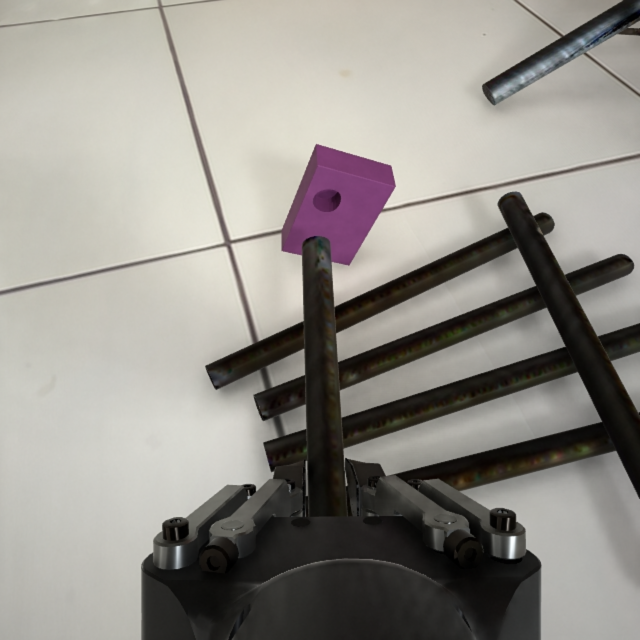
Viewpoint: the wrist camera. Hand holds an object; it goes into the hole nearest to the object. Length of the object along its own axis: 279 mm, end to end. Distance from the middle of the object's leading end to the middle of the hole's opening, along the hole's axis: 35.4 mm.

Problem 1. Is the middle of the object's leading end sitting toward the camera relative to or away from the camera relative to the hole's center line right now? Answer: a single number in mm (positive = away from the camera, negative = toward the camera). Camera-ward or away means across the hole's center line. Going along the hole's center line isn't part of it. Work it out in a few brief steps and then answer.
Leading end at (316, 245), hole at (327, 200)
Gap along the axis ≈ 35.4 mm
Pushed straight in, it lands at (314, 207)
Its miss has a component of 5.4 px away from the camera
Scale that way ≈ 1.2 px/mm
Offset = 5.4 / 1.2 = 4.5 mm
So: 4.5

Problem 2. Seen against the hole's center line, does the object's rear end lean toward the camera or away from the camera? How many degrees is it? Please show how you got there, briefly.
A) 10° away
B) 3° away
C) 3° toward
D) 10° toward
If it were straight, the object would be seen about 45° from end-on
It's seen about 48° from end-on
Its rear end leans 48 - 45 = 3° away from the camera, so its leading end points toward the camera
So: B

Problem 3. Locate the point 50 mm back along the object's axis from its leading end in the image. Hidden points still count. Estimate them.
(319, 313)

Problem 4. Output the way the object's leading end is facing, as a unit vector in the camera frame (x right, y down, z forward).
[-0.04, -0.84, 0.55]

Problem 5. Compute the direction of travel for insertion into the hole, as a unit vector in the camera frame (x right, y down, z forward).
[-0.05, -0.81, 0.59]
